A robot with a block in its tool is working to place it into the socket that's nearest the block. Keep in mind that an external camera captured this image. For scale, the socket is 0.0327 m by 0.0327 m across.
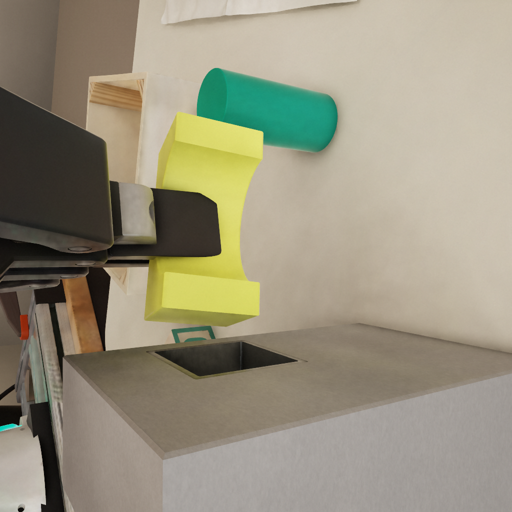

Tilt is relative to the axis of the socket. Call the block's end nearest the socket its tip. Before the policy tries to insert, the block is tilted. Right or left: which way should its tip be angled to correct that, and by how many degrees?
Right, 2 degrees

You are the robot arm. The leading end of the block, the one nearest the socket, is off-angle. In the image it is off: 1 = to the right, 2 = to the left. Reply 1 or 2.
2

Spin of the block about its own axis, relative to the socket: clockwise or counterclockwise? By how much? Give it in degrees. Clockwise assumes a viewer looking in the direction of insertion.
Clockwise, 11°

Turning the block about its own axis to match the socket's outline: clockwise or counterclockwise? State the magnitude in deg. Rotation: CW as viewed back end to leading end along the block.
Counterclockwise, 11°
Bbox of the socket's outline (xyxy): [153, 341, 299, 376]
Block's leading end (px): [198, 318]
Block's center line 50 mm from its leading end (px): [207, 170]

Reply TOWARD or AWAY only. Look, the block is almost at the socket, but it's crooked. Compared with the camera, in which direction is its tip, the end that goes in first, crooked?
TOWARD
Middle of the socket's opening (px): [224, 356]
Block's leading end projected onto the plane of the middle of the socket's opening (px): [198, 355]

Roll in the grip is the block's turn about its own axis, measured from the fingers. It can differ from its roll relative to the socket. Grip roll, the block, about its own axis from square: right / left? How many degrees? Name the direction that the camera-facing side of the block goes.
Left, 11°
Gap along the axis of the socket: 11.4 mm
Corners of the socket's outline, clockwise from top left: [153, 351], [242, 341], [299, 361], [199, 376]
